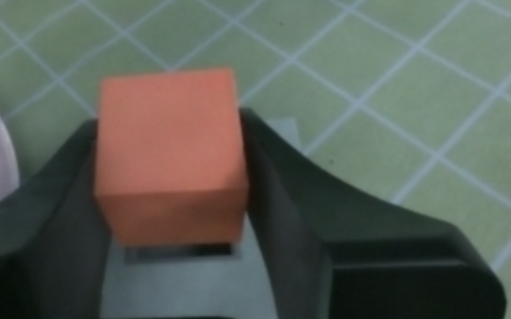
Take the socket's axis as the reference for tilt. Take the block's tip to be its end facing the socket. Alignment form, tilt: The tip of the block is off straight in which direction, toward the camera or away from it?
The tip is off straight by 2° toward the camera.
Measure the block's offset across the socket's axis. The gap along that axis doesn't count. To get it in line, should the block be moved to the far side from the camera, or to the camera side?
To the far side from the camera, 5.0 mm.
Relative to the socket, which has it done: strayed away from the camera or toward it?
toward
